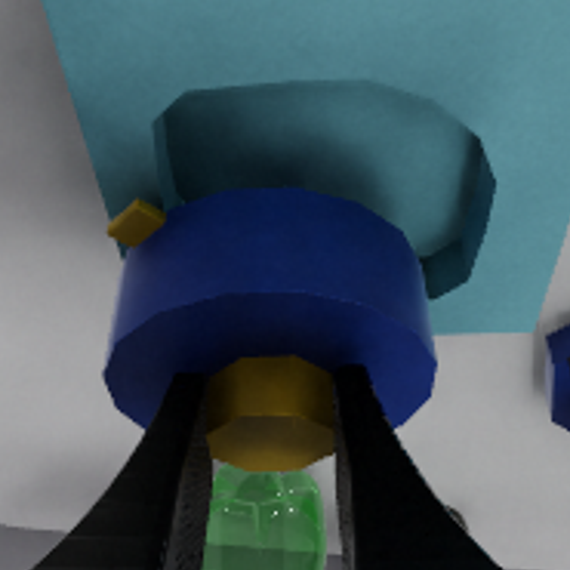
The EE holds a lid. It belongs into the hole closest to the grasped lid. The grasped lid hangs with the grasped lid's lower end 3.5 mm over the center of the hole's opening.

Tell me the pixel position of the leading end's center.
(271, 288)
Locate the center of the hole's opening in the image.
(327, 210)
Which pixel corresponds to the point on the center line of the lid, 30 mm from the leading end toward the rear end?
(271, 403)
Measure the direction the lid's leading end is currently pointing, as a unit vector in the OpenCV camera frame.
[-0.02, -0.74, 0.67]
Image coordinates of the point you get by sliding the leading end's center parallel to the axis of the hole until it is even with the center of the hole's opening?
(272, 276)
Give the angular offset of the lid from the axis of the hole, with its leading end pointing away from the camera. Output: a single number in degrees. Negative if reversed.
-0.9
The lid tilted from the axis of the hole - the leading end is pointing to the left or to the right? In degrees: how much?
left, 0.8°
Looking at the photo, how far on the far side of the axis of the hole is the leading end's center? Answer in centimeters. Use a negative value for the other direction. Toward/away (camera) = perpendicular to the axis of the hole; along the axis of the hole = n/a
2.35
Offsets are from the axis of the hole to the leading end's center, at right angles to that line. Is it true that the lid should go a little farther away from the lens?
No
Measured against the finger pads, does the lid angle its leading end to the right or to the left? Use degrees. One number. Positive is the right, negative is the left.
-0.4
